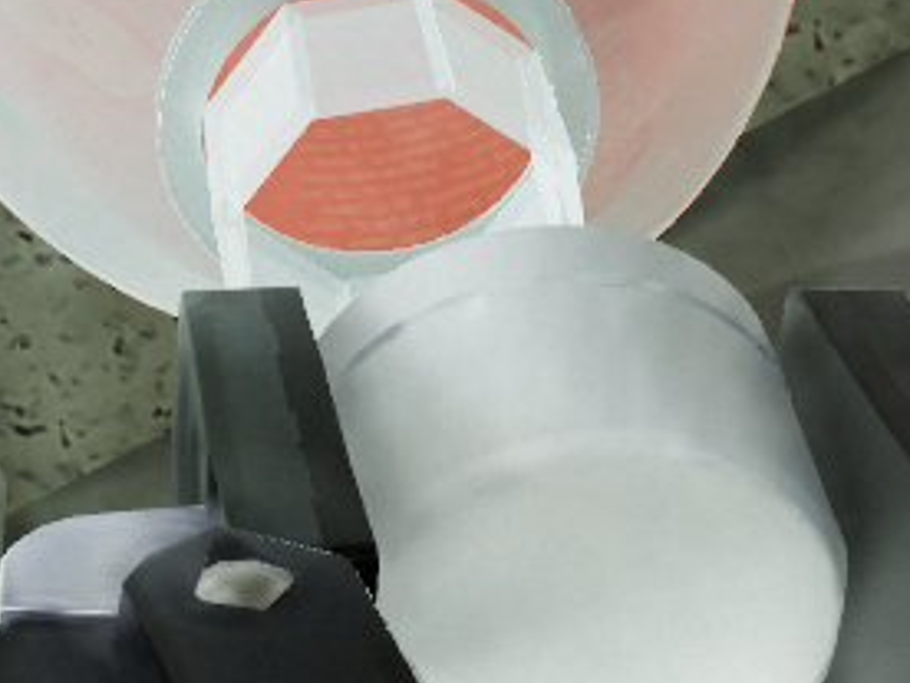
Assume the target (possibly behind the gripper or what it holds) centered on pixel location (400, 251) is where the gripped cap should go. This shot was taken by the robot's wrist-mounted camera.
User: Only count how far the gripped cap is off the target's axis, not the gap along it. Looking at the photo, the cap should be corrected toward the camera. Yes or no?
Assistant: Yes

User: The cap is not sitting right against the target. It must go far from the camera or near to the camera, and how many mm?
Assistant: Near to the camera, by 8.1 mm.

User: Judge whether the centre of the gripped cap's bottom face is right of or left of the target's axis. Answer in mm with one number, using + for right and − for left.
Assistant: 5.7

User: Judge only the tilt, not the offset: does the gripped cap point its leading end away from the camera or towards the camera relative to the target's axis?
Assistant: Towards
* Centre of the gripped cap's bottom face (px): (529, 416)
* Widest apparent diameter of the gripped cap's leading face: 494 px
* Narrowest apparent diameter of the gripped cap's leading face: 364 px
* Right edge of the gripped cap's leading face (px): (775, 364)
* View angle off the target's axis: 28.2°
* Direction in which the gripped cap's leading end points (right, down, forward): [0.01, -0.56, 0.83]
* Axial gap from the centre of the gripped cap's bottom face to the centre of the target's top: 10.3 mm
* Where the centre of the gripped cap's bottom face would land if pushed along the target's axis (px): (508, 336)
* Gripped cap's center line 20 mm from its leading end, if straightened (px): (578, 598)
